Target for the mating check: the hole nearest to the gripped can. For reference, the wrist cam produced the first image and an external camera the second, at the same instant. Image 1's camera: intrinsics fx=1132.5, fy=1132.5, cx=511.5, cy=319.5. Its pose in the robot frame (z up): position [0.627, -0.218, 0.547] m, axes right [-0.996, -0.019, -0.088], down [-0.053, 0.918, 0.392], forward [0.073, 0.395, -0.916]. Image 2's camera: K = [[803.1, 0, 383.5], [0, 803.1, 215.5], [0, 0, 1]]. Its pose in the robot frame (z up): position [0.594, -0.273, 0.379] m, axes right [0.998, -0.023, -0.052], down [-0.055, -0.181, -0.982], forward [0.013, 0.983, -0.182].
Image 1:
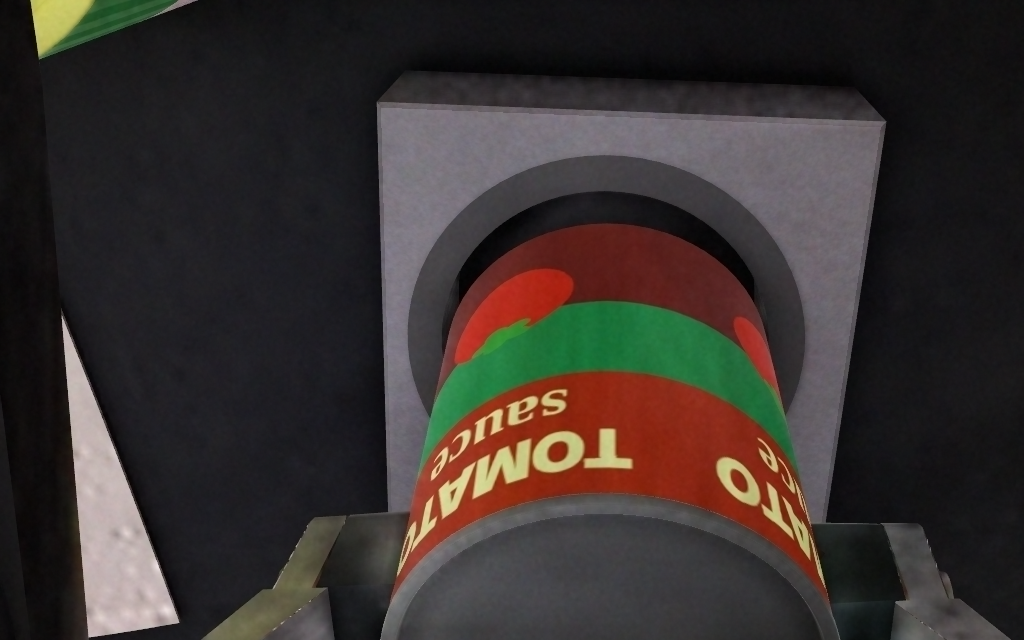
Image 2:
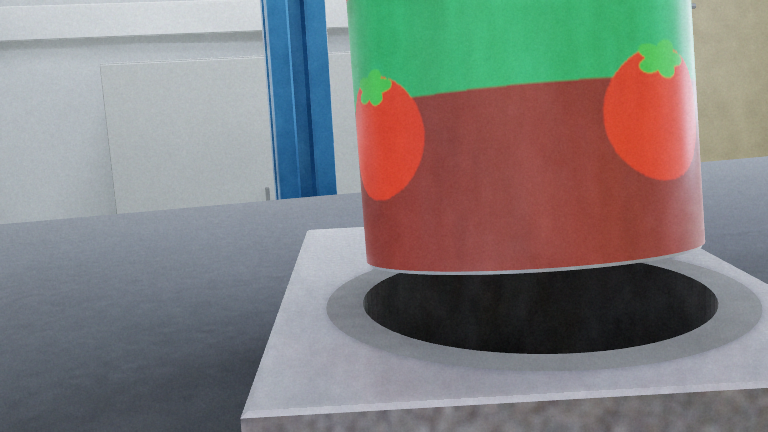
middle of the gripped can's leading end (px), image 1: [605, 366]
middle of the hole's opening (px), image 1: [603, 348]
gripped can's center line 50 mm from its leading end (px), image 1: [606, 536]
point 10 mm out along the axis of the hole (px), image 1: [602, 369]
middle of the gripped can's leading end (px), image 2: [529, 251]
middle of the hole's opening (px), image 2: [533, 293]
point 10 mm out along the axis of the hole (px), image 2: [532, 243]
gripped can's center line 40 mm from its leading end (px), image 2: [515, 44]
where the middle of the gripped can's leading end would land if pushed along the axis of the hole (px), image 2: [530, 293]
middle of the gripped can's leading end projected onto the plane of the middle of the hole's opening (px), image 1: [605, 348]
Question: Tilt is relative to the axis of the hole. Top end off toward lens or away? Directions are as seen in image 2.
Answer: away
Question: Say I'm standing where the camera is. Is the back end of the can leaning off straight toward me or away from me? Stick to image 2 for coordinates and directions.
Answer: Away
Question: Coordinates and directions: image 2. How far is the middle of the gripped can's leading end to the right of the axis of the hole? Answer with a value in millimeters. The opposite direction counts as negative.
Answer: -1
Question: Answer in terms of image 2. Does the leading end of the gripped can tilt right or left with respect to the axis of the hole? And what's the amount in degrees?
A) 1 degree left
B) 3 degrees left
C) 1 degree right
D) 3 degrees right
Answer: D
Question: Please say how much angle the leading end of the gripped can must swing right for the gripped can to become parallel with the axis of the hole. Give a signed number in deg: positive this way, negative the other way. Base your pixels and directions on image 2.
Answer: -3
